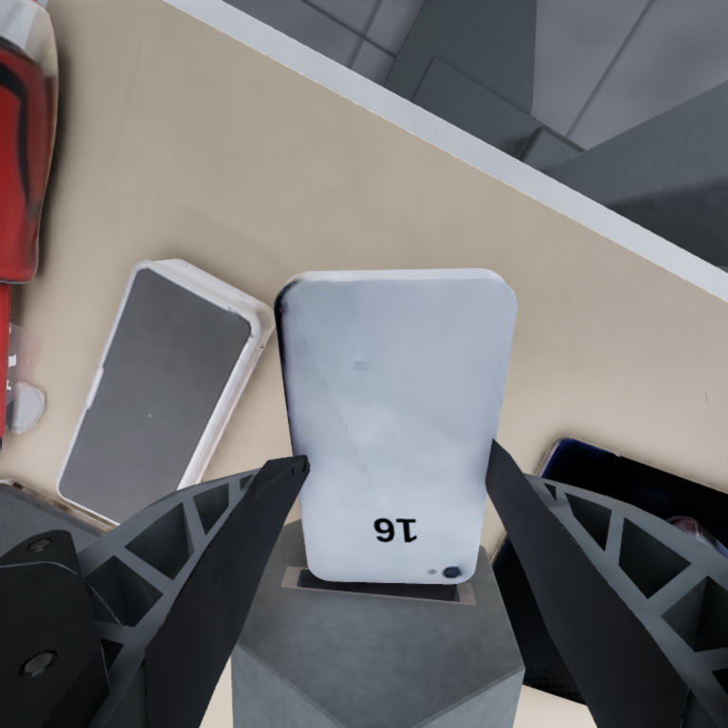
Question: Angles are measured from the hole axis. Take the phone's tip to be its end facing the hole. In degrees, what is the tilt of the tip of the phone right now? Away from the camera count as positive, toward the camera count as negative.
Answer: +13°
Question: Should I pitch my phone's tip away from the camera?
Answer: No.
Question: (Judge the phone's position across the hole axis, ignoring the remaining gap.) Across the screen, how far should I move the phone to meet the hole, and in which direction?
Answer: 4.2 mm to the left
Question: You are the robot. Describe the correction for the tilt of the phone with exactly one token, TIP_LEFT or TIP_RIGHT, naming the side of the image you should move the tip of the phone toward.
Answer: TIP_LEFT
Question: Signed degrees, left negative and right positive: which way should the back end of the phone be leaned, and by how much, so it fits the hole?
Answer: +3°
